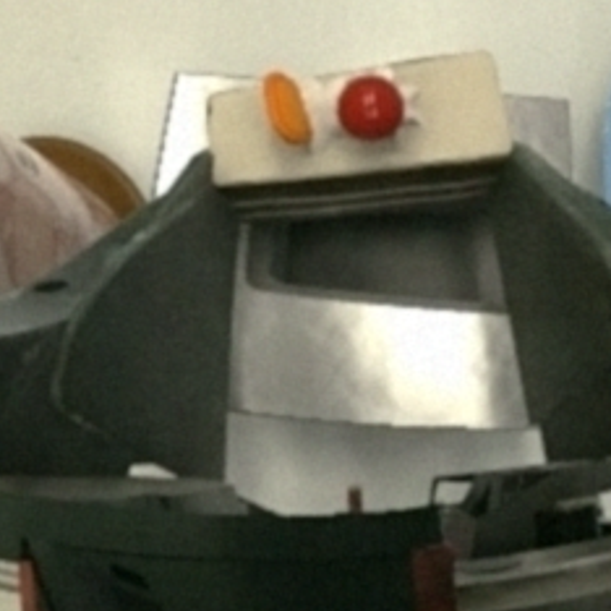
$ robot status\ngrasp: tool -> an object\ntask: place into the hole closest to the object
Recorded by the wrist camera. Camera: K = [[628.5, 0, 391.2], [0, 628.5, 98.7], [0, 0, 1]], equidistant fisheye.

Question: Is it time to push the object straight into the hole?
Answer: No. Twist the object 12 degrees clockwise, as seen from its rear end. Shift the object 12.2 mm right and 18.5 mm down in the image. Then guide it straight in.
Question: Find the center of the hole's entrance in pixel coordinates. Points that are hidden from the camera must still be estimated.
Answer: (402, 242)
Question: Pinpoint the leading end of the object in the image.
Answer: (356, 169)
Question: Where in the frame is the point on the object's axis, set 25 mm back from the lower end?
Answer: (357, 135)
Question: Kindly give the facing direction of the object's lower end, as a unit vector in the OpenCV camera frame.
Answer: [-0.05, 0.41, 0.91]
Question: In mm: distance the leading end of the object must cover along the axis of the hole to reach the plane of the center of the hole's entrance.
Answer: Can't tell exactly when looking along the axis: roughly 1 to 19 mm. A side view would settle it.
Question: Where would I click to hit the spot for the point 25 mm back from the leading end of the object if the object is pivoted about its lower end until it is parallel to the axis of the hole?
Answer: (355, 137)
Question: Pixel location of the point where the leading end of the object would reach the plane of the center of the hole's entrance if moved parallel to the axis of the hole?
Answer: (357, 175)
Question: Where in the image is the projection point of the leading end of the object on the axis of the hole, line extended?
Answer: (403, 238)
